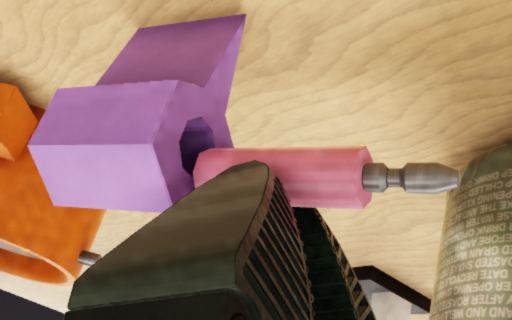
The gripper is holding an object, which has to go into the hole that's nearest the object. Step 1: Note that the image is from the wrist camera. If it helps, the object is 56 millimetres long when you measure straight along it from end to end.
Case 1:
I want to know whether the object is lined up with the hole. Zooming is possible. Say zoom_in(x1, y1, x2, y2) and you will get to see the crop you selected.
zoom_in(150, 60, 410, 320)
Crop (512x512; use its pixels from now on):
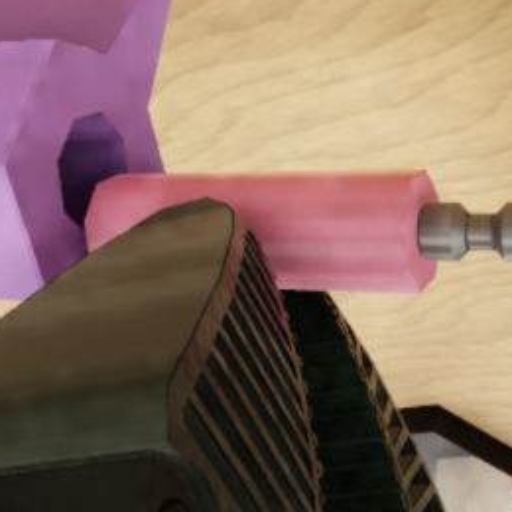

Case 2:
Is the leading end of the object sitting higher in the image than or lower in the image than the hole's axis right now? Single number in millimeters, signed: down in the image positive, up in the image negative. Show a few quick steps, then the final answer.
Leading end at (113, 227), hole at (95, 173)
Gap along the axis ≈ 1.7 mm
Pushed straight in, it lands at (101, 227)
Its miss has a component of 53.7 px down in the image
Scale that way ≈ 8.39 px/mm
Offset = 53.7 / 8.39 = 6.4 mm
So: 6.4

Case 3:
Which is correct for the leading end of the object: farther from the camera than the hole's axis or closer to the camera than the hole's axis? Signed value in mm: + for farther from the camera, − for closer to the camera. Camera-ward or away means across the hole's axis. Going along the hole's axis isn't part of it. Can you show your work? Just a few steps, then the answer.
Leading end at (113, 227), hole at (95, 173)
Gap along the axis ≈ 1.7 mm
Pushed straight in, it lands at (101, 227)
Its miss has a component of 6.9 px farther from the camera
Scale that way ≈ 4.74 px/mm
Offset = 6.9 / 4.74 = 1.5 mm
So: 1.5

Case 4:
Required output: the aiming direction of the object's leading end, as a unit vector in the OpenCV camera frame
[-0.88, 0.00, 0.48]

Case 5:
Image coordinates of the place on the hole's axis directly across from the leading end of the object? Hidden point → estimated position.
(107, 173)
